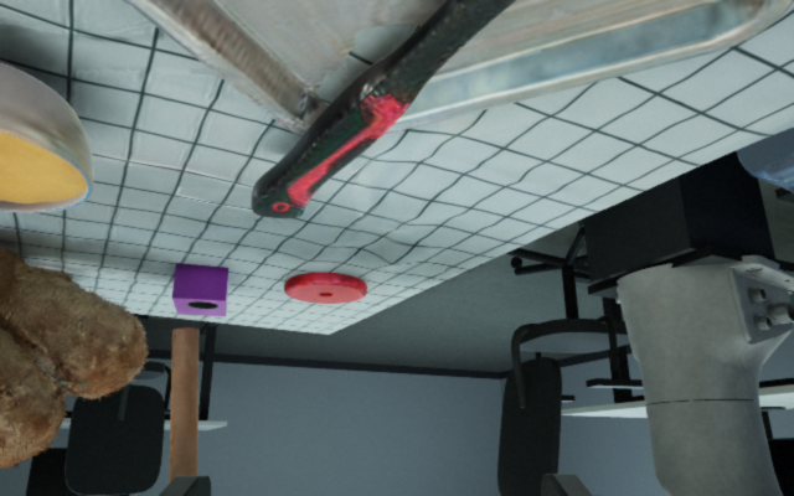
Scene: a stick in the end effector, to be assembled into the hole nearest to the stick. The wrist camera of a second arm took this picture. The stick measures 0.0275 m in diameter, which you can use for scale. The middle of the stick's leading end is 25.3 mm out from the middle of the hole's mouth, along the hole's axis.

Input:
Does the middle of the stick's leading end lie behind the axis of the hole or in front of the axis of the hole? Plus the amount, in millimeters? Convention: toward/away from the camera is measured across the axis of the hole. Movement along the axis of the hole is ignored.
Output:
Can't tell exactly from this view: somewhere between 8.0 mm in front and 17.0 mm behind. I'd look again from closer, or from another side.
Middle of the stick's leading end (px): (185, 329)
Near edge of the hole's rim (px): (203, 302)
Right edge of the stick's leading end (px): (199, 329)

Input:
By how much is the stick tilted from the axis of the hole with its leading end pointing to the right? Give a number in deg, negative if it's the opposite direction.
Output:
-5
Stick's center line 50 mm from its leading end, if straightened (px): (180, 375)
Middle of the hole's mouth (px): (203, 305)
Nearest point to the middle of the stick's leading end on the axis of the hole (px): (200, 328)

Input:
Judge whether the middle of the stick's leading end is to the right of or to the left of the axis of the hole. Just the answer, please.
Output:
Left
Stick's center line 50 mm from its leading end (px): (185, 375)
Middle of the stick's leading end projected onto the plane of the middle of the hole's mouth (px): (188, 306)
